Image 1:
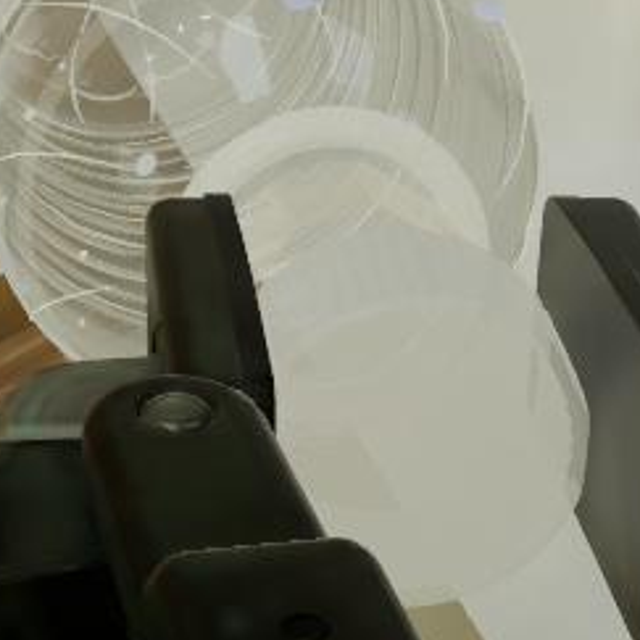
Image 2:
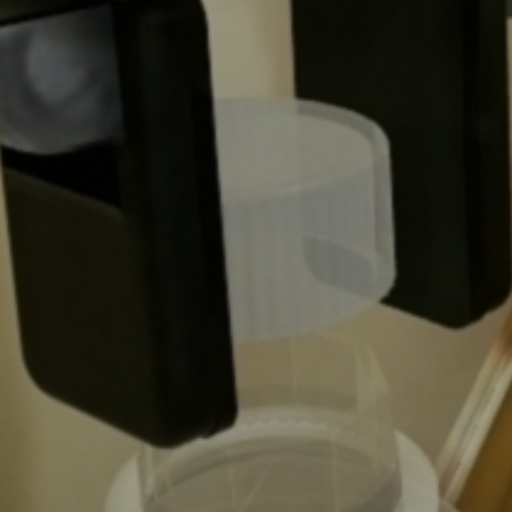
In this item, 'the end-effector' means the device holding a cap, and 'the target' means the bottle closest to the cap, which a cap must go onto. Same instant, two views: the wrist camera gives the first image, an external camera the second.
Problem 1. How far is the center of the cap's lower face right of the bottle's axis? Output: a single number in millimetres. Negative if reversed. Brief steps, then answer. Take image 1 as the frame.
Leading end at (388, 382), bottle at (357, 316)
Gap along the axis ≈ 10.1 mm
Pushed straight on, it lands at (360, 339)
Its miss has a component of 4.2 px right
Scale that way ≈ 10.88 px/mm
Offset = 4.2 / 10.88 = 0.4 mm
Answer: 0.4
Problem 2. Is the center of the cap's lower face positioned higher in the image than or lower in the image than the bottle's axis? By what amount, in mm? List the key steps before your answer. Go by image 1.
Leading end at (388, 382), bottle at (357, 316)
Gap along the axis ≈ 10.1 mm
Pushed straight on, it lands at (360, 339)
Its miss has a component of 22.4 px down in the image
Scale that way ≈ 10.33 px/mm
Offset = 22.4 / 10.33 = 2.2 mm
Answer: lower, 2.2 mm
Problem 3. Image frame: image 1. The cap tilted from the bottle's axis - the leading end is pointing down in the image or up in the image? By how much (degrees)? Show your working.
Leading end at (388, 382)
10 mm back along its center line: (406, 439)
If it were straight, that would be at (419, 431)
The difference has a component of 8.4 px down in the image
At about 11.33 px/mm, that's 8.4 / 11.33 = 0.7 mm
Its rear end leans asin(0.7 / 10) = 4° that way, so its leading end points up in the image
Answer: up, 4 degrees
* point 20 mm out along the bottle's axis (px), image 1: (415, 406)
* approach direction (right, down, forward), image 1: [-0.10, -0.32, 0.94]
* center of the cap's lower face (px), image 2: (234, 281)
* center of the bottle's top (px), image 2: (261, 382)
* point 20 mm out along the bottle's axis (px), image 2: (245, 188)
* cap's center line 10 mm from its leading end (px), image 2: (228, 176)
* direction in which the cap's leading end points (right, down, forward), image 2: [0.04, 0.93, 0.36]
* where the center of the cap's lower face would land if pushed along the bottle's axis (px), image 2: (243, 375)
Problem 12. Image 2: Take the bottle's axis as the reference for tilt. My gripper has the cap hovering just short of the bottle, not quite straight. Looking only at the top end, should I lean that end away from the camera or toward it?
Toward the camera.
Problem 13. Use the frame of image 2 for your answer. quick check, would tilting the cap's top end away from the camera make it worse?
yes
